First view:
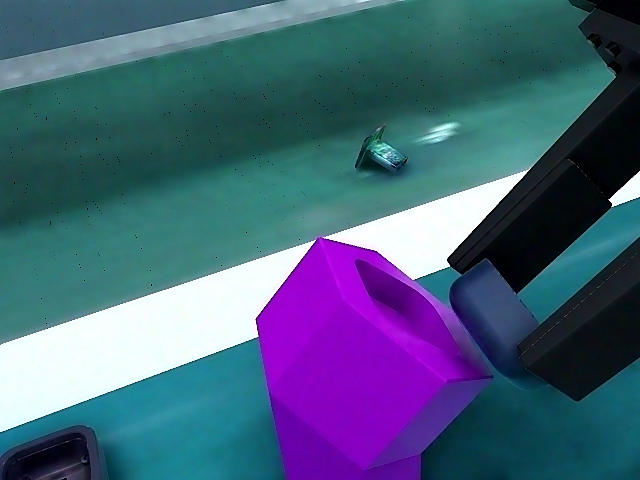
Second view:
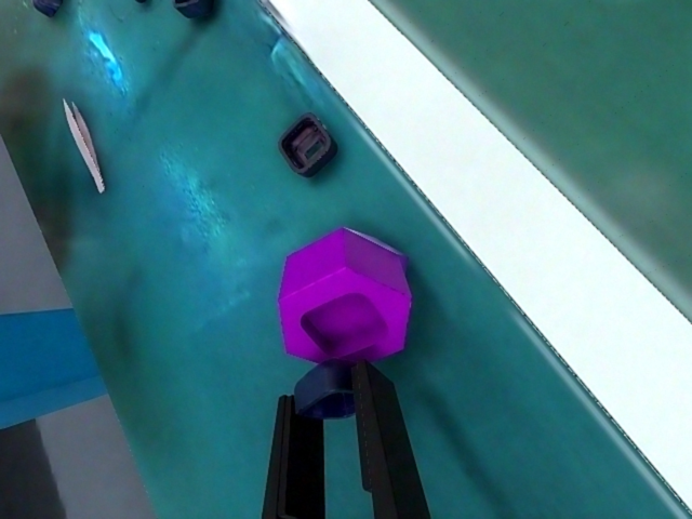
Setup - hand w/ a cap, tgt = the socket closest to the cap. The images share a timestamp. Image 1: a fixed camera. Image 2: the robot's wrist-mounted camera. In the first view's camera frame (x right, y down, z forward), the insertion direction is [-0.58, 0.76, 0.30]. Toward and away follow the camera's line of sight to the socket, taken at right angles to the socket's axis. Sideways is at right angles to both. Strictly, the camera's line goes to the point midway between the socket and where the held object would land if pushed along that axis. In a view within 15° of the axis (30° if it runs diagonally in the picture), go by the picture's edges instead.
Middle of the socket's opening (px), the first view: (406, 305)
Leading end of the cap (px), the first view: (481, 346)
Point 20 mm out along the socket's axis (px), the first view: (452, 251)
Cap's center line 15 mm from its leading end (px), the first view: (528, 313)
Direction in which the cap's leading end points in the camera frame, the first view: [-0.78, 0.60, 0.16]
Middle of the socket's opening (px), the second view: (345, 327)
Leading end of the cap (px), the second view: (334, 370)
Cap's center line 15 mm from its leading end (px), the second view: (339, 405)
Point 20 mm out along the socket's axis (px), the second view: (347, 366)
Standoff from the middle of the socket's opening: 5.7 mm
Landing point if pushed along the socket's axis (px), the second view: (334, 360)
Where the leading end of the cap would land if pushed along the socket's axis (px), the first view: (467, 361)
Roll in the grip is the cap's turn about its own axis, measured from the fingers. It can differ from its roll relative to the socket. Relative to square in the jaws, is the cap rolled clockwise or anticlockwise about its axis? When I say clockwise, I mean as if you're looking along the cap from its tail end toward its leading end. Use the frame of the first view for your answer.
Anticlockwise
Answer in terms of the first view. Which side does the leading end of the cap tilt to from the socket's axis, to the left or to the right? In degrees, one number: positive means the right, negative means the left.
-12
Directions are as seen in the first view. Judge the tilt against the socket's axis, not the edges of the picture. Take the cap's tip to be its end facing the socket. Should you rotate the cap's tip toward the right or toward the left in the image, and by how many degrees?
Toward the right, 12°
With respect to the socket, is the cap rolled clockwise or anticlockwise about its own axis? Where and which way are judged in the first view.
Anticlockwise
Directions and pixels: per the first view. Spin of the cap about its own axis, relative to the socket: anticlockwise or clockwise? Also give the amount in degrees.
Anticlockwise, 26 degrees
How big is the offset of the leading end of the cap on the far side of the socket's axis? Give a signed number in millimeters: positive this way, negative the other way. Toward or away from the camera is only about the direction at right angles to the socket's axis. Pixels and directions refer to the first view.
-1.0
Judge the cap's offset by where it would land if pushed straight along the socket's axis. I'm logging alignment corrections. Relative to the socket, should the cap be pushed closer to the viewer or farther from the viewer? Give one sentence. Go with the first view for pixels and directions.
It should be pushed farther from the viewer.
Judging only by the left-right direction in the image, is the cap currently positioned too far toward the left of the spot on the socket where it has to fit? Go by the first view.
No
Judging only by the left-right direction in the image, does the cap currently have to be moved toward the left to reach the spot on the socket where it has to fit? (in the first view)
Yes
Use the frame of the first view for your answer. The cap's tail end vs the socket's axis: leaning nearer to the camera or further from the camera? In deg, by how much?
Further, 11 degrees
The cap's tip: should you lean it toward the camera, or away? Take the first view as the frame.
away
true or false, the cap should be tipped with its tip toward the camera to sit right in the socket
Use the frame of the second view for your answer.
false
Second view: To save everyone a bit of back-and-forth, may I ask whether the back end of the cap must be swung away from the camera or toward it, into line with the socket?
Toward
